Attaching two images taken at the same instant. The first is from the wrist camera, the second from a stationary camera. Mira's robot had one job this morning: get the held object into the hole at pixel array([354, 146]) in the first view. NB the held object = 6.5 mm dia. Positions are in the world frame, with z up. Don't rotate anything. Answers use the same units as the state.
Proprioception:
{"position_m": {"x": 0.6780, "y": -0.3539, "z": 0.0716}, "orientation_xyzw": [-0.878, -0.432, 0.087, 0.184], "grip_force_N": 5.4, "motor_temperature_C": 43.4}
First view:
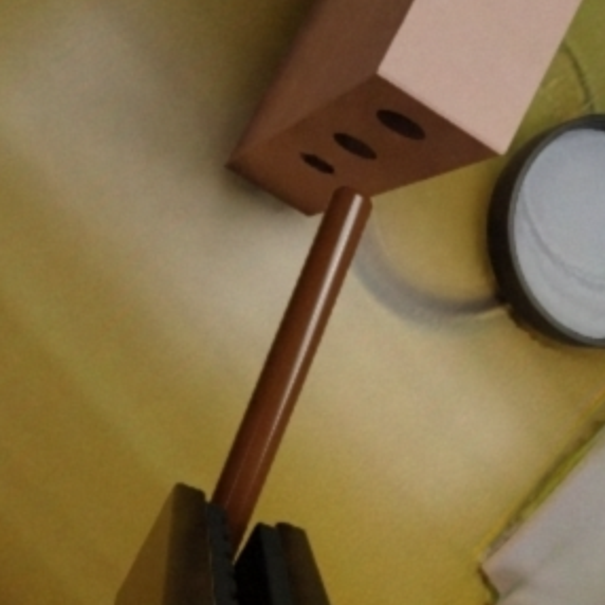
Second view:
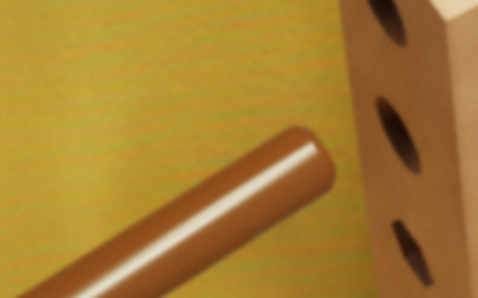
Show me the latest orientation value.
[-0.878, -0.432, 0.087, 0.184]
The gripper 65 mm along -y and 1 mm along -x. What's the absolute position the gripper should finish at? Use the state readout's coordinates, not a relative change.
{"x": 0.6770, "y": -0.4189, "z": 0.0716}
